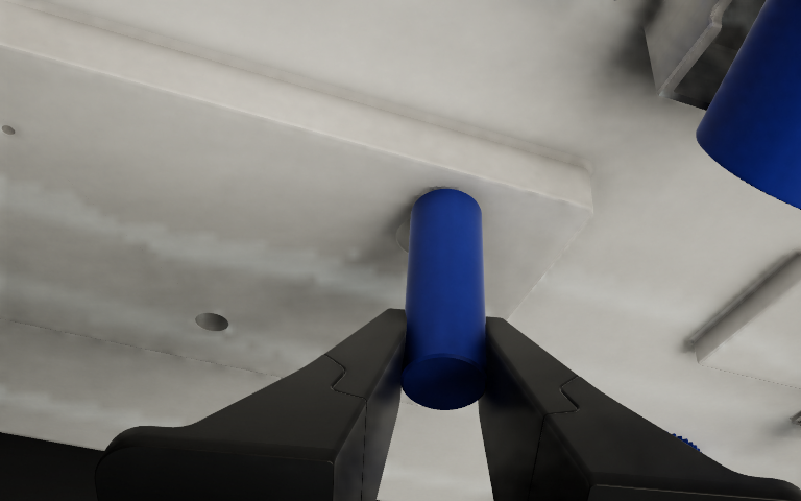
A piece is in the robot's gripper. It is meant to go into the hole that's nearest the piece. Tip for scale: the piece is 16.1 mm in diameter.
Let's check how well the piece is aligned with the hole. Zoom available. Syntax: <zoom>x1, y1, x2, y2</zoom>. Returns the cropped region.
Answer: <zoom>270, 60, 670, 460</zoom>
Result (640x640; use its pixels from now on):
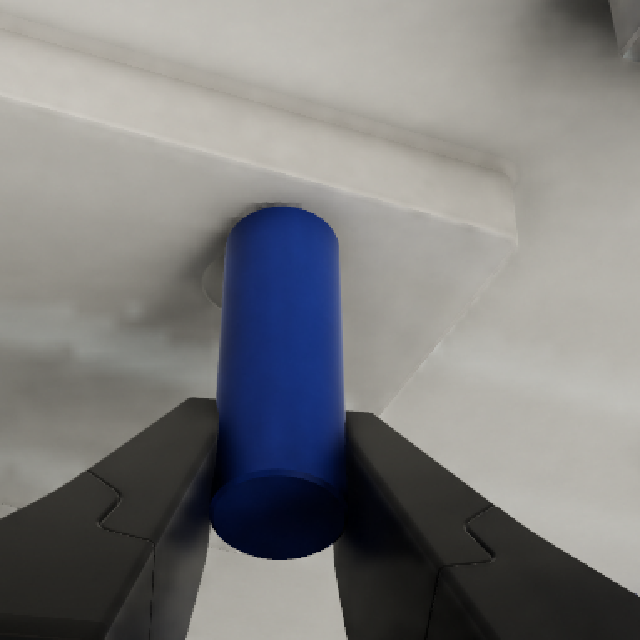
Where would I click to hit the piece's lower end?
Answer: [282, 249]
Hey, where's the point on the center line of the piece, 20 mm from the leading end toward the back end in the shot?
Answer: [280, 345]
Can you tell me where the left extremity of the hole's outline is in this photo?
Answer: [202, 283]
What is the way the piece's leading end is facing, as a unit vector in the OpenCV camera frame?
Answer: [0.05, -0.66, 0.75]
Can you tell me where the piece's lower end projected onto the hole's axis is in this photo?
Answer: [259, 296]
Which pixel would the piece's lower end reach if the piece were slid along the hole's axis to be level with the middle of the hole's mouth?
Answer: [282, 237]
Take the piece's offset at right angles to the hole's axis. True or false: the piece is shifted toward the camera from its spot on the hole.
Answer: True
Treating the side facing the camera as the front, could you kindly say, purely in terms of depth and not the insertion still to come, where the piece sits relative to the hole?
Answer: In front of it
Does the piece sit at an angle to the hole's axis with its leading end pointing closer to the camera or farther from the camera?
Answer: Farther
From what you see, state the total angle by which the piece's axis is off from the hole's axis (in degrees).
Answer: 10
